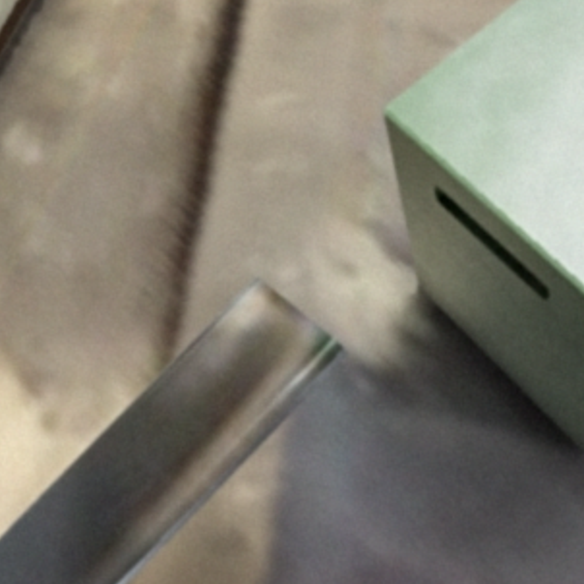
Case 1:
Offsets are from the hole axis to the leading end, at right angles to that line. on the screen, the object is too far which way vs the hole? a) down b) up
b
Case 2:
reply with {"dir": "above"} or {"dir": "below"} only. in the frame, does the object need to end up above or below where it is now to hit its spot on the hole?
{"dir": "below"}
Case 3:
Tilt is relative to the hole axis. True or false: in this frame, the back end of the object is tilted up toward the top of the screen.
False
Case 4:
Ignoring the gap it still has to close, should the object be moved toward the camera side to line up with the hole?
No
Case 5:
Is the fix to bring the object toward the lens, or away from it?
Away from the lens, 2 mm.
